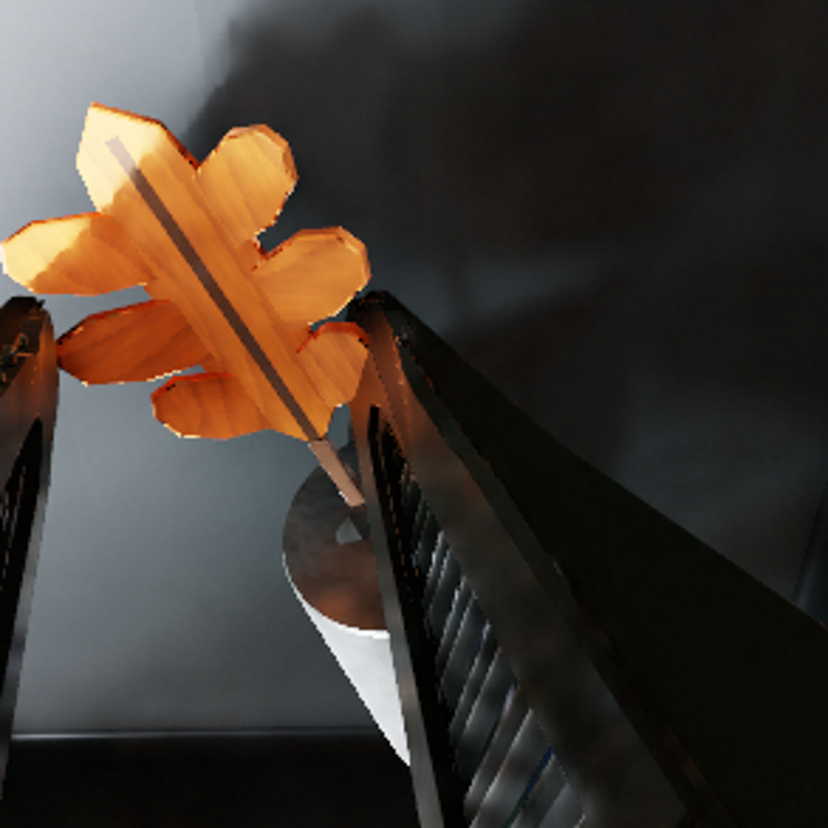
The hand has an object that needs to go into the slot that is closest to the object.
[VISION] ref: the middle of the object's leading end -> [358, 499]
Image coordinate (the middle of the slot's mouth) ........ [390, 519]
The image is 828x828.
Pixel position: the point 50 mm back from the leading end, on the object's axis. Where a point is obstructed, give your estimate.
[164, 213]
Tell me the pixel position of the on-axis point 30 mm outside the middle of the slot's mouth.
[296, 344]
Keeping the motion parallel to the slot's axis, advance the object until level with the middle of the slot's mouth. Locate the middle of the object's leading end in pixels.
[360, 503]
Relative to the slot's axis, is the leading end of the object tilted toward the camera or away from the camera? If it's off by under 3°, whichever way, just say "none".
none
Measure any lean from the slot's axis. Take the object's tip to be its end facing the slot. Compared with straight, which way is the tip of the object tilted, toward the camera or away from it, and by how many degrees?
Away from the camera, 2°
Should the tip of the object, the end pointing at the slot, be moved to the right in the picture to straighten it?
No
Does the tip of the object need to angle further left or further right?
Further left
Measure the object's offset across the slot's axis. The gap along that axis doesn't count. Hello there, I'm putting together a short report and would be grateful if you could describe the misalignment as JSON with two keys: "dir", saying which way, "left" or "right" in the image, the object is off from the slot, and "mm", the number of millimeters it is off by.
{"dir": "left", "mm": 2}
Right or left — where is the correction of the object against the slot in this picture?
Right
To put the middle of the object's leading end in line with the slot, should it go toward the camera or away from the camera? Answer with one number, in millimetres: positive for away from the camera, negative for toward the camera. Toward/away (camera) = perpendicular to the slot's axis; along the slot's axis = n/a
-4
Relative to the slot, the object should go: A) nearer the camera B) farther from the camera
A
